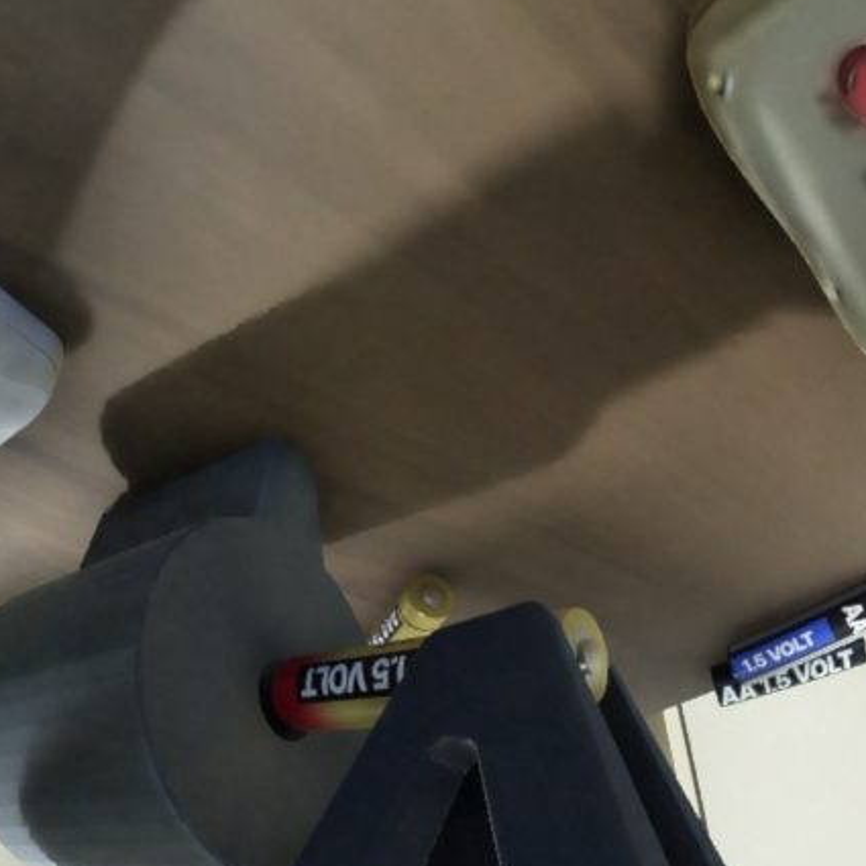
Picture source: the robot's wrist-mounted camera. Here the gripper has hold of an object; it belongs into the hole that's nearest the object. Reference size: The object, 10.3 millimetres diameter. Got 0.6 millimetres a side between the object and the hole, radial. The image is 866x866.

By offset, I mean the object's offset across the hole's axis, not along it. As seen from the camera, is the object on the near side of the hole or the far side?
far
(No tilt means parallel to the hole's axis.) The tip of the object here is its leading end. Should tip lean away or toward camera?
toward
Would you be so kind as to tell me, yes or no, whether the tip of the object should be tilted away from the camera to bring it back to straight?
No
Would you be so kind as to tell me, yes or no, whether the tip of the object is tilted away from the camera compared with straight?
Yes
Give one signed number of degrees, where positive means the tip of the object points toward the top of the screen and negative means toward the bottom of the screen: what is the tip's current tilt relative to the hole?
4.9
